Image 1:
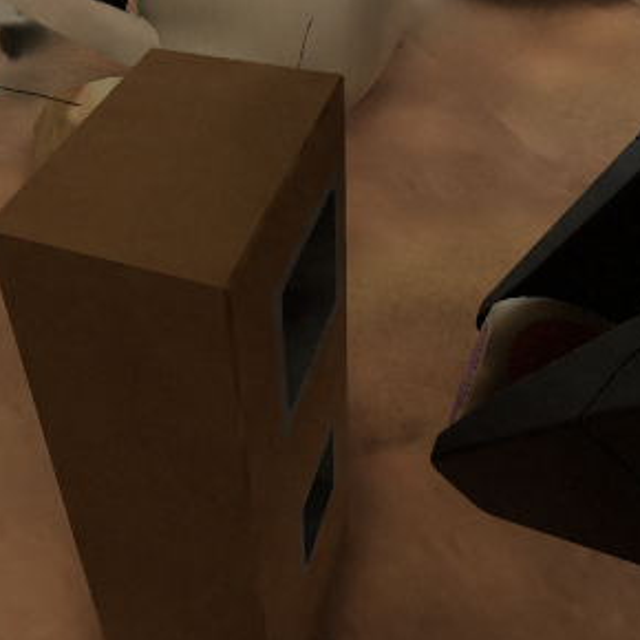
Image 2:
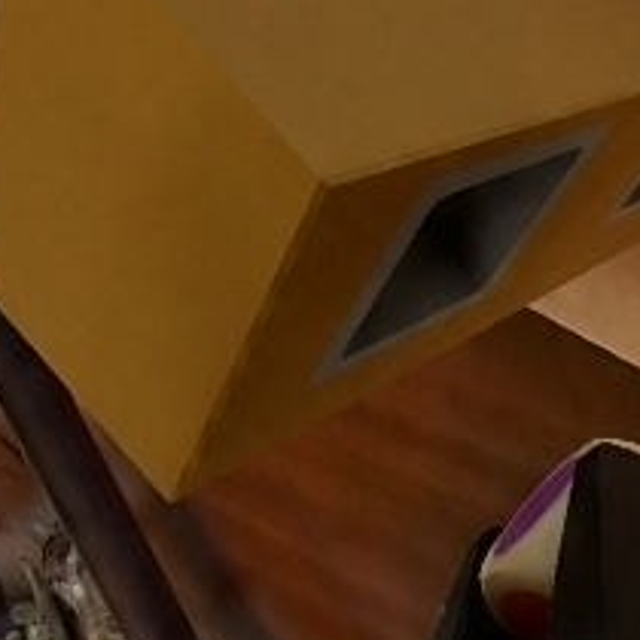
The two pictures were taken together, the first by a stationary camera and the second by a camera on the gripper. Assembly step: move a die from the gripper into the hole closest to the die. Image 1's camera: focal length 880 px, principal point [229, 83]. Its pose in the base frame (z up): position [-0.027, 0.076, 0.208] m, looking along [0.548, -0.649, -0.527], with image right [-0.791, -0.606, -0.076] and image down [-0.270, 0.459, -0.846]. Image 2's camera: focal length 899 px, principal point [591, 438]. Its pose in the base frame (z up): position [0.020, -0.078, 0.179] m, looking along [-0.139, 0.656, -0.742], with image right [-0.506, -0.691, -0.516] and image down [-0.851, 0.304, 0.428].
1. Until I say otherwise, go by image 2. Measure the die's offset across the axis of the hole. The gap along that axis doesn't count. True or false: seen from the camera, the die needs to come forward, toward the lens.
True
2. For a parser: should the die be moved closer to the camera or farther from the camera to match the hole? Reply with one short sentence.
It should be moved closer to the camera.
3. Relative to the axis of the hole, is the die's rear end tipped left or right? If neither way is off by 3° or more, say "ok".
right
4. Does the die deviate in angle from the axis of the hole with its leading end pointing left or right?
left
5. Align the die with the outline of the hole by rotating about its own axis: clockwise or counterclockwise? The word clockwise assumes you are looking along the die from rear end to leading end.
clockwise
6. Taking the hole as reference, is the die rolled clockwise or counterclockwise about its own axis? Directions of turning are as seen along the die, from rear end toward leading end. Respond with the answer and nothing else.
counterclockwise
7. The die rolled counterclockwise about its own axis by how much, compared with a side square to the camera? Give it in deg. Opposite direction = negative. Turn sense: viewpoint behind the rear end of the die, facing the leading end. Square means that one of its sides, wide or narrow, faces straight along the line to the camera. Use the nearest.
-28
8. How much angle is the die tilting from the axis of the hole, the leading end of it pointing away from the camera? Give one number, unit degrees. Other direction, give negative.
-10
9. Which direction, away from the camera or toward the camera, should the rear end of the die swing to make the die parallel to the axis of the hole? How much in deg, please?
toward, 10°
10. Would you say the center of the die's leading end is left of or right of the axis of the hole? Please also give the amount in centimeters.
left, 1.3 cm
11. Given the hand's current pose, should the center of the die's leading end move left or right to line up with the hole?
right
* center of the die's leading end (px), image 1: [468, 372]
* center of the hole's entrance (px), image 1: [312, 297]
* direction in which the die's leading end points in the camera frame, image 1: [-0.90, -0.33, 0.28]
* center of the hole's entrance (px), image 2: [463, 252]
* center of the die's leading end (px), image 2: [537, 504]
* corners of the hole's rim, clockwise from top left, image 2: [436, 198], [587, 144], [482, 290], [335, 363]
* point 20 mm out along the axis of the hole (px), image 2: [582, 384]
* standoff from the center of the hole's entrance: 2.6 cm
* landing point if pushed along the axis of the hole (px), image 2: [385, 335]
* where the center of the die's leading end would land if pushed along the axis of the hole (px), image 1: [285, 326]
